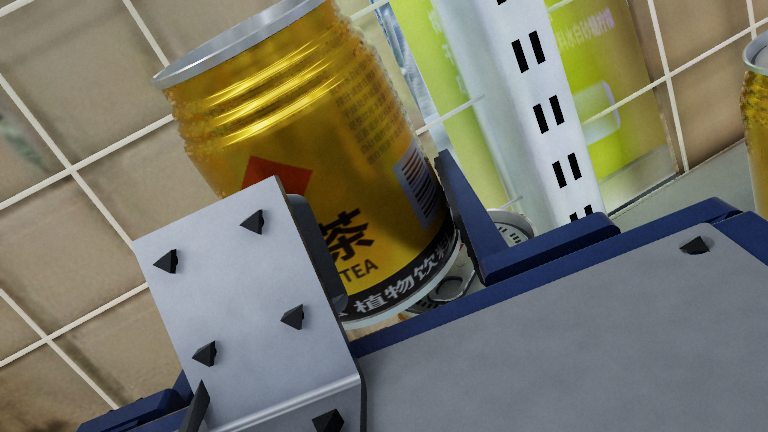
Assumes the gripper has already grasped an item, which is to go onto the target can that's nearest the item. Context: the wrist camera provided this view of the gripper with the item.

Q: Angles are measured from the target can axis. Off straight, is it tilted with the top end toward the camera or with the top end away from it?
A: Top toward
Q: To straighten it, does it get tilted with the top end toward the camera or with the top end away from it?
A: Top away
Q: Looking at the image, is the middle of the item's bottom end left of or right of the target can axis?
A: left
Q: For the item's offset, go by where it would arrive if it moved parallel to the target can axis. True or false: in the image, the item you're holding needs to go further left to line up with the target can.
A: False
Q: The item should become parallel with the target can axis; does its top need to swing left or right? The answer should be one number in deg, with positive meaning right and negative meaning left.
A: 1
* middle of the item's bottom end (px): x=377, y=263
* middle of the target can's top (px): x=457, y=255
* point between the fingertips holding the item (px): x=362, y=224
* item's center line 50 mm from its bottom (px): x=310, y=148
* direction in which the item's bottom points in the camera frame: [0.43, 0.78, 0.46]
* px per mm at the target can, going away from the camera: 1.5
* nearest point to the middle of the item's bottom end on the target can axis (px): x=447, y=234
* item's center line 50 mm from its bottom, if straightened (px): x=311, y=146
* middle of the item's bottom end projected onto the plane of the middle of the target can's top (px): x=388, y=282
